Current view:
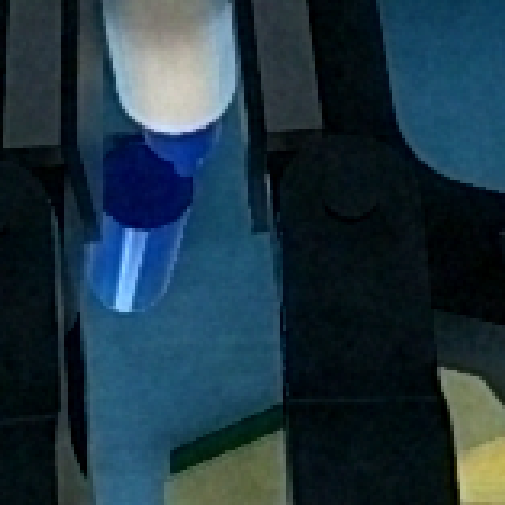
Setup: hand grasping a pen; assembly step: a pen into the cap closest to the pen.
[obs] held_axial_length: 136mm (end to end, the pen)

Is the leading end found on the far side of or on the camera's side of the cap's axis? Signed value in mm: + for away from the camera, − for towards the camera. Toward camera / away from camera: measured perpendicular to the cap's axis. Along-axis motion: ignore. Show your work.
Leading end at [186, 163], cap at [143, 184]
Gap along the axis ≈ 6.5 mm
Pushed straight in, it lands at [181, 185]
Its miss has a component of 6.5 px away from the camera
Scale that way ≈ 6.34 px/mm
Offset = 6.5 / 6.34 = 1.0 mm
So: +1.0
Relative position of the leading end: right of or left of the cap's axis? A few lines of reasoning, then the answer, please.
Leading end at [186, 163], cap at [143, 184]
Gap along the axis ≈ 6.5 mm
Pushed straight in, it lands at [181, 185]
Its miss has a component of 37.1 px right
Scale that way ≈ 7.12 px/mm
Offset = 37.1 / 7.12 = 5.2 mm
So: Right
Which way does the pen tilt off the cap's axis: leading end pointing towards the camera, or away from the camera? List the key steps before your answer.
If it were straight, the pen would be seen about 29° from end-on
It's seen about 27° from end-on
Its rear end leans 29 - 27 = 2° towards the camera, so its leading end points away from the camera
So: Away
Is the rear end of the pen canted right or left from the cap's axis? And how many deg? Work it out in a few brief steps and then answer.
Leading end at [186, 163]
30 mm back along its center line: [172, 49]
If it were straight, that would be at [211, 44]
The difference has a component of 36.9 px left
At about 8.32 px/mm, that's 36.9 / 8.32 = 4.4 mm
Its rear end leans asin(4.4 / 30) = 8° that way, so its leading end points right
So: Left, 8°
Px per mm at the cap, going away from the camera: 6.4
